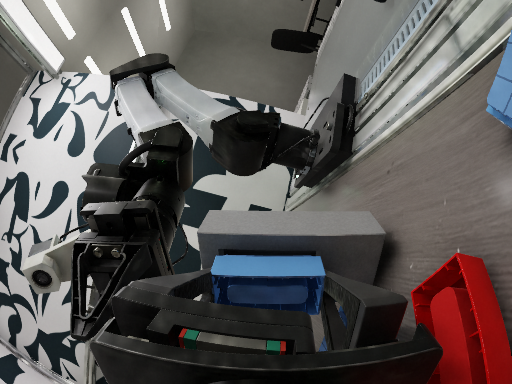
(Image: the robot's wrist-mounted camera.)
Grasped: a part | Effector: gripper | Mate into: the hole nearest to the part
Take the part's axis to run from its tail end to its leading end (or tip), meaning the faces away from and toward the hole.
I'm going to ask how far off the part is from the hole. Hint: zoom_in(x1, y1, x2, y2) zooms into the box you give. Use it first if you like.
zoom_in(190, 160, 400, 370)
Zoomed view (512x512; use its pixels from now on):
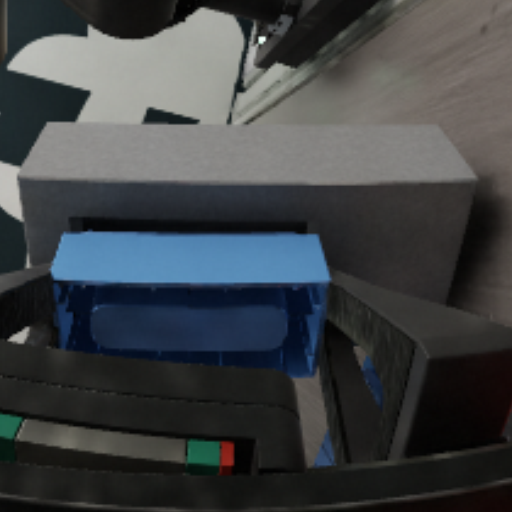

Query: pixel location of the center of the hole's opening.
(192, 271)

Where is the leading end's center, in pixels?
(190, 272)

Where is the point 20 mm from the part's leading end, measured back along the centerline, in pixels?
(189, 322)

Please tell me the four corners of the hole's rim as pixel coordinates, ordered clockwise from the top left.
(68, 216), (318, 220), (305, 316), (79, 311)

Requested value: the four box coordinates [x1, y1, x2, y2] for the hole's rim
[68, 216, 318, 316]

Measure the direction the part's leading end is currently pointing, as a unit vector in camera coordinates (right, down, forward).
[0.06, -0.33, 0.94]

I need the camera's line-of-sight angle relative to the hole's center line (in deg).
38 deg

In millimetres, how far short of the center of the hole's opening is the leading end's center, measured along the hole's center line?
3.6 mm

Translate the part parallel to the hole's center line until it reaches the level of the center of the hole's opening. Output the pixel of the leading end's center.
(190, 264)

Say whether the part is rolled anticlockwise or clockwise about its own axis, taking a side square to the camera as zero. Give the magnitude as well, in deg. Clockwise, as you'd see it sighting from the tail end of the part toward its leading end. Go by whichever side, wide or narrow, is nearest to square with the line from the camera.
Anticlockwise, 1 deg

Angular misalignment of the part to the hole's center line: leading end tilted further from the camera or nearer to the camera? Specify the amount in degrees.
Further, 1 deg

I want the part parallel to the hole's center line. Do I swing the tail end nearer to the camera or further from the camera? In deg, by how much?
Further, 1 deg

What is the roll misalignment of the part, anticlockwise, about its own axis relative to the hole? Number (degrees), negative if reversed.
0
